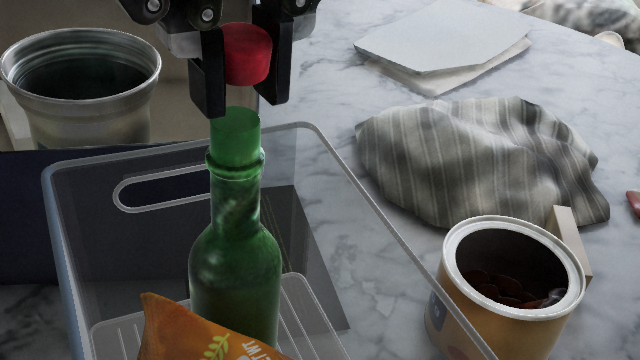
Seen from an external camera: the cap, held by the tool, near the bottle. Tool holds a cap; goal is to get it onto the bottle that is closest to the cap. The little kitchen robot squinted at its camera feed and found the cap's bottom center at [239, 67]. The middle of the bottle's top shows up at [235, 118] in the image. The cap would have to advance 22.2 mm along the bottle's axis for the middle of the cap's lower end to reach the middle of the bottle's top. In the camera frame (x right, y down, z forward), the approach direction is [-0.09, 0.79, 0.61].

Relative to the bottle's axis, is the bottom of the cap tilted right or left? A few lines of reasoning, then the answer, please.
Bottom at [239, 67]
10 mm back along its center line: [240, 47]
If it were straight, that would be at [239, 44]
The difference has a component of 1.6 px right
At about 2.59 px/mm, that's 1.6 / 2.59 = 0.6 mm
Its rear end leans asin(0.6 / 10) = 3° that way, so its bottom points left
Answer: left

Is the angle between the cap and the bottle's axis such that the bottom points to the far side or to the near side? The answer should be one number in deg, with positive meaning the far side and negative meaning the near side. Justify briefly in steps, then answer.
Bottom at [239, 67]
10 mm back along its center line: [240, 47]
If it were straight, that would be at [239, 44]
The difference has a component of 1.9 px to the near side
At about 1.15 px/mm, that's 1.9 / 1.15 = 1.7 mm
Its rear end leans asin(1.7 / 10) = 10° that way, so its bottom points to the far side
Answer: 10

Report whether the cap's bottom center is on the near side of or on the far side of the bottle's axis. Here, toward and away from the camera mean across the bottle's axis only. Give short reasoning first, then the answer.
Bottom at [239, 67], bottle at [235, 118]
Gap along the axis ≈ 22.2 mm
Pushed straight on, it lands at [238, 114]
Its miss has a component of 4.1 px to the far side
Scale that way ≈ 1.28 px/mm
Offset = 4.1 / 1.28 = 3.2 mm
Answer: far side

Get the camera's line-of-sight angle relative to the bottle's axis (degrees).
57

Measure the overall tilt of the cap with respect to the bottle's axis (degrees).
10
